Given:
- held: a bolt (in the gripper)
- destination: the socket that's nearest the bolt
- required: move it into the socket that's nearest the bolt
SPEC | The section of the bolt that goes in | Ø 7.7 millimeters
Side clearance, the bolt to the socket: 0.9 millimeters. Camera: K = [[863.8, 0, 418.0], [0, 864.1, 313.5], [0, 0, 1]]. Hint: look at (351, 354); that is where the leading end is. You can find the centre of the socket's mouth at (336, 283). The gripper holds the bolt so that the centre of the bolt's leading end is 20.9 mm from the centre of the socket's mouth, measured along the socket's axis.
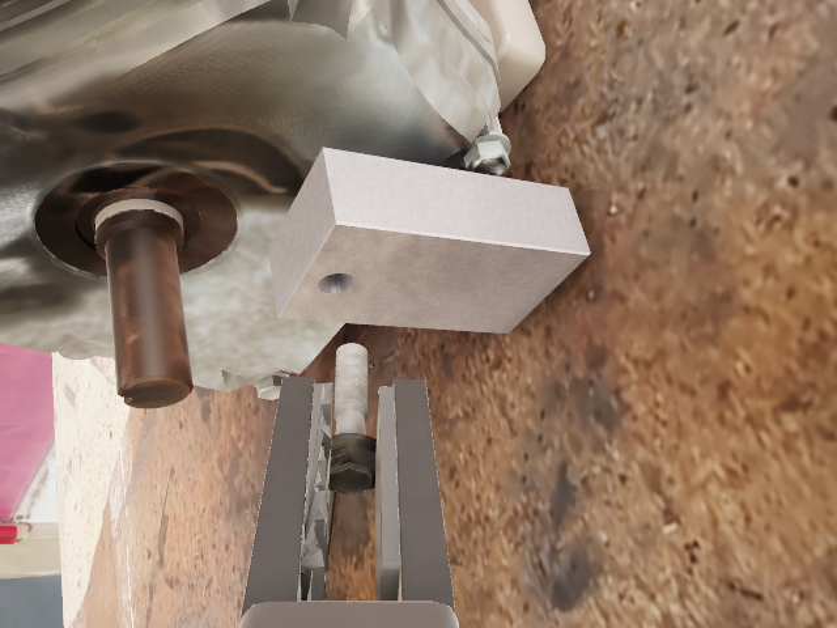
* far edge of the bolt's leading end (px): (353, 364)
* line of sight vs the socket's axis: 58 degrees
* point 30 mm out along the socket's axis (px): (354, 388)
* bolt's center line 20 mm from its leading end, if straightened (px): (365, 429)
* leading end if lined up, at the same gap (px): (348, 355)
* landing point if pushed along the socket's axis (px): (339, 282)
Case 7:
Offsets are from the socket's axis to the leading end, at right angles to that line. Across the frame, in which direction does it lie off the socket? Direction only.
right
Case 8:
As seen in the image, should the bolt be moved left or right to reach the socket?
Left
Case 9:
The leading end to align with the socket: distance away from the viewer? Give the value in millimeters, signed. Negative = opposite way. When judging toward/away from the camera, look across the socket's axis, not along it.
0
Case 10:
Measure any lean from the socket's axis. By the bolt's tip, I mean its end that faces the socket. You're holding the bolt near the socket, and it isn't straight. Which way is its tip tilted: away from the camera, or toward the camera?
away
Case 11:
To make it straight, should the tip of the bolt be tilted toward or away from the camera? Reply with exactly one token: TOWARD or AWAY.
TOWARD
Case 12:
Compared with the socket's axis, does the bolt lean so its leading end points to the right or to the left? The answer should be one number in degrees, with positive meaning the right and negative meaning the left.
8
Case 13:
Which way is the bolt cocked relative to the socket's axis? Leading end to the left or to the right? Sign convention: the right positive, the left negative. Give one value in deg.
8
